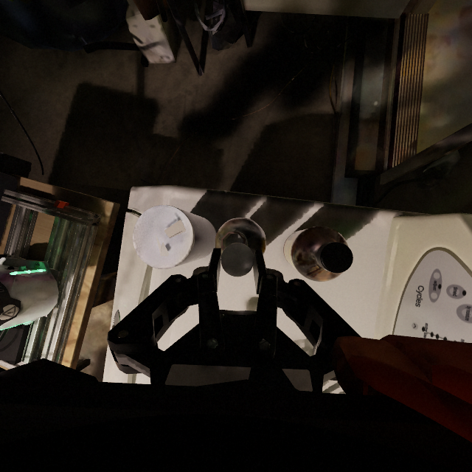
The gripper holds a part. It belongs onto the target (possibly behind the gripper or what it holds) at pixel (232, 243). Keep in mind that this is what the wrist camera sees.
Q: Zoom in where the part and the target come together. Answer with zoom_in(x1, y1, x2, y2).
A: zoom_in(200, 220, 300, 320)
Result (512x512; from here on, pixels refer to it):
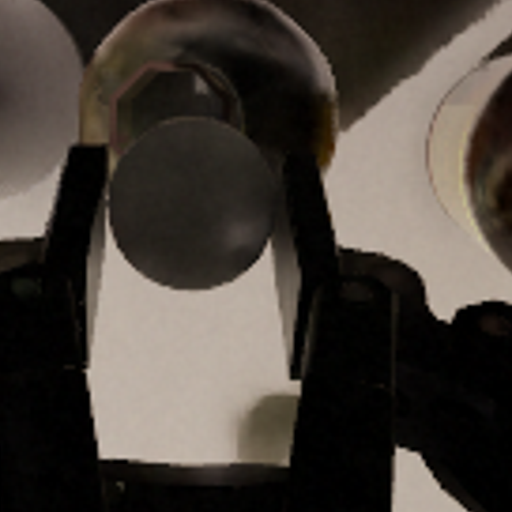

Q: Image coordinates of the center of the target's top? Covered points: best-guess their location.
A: [169, 122]

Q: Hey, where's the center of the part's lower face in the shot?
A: [190, 196]

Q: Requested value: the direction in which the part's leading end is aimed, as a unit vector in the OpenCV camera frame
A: [-0.03, 0.02, 1.00]

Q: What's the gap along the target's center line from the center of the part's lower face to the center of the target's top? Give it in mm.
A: Hard to tell when looking along the axis: about 0 to 17 mm. A side view would settle it.

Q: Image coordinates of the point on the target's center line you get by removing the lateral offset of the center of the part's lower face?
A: [164, 122]

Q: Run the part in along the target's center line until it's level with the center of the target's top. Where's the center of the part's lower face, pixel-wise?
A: [194, 193]

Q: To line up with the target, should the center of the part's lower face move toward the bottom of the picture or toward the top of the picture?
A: up

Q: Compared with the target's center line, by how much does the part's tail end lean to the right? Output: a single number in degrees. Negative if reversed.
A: 9

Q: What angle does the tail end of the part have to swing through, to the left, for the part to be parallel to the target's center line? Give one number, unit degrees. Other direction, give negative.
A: 9

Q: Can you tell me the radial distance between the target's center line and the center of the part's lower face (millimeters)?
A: 14.8 mm
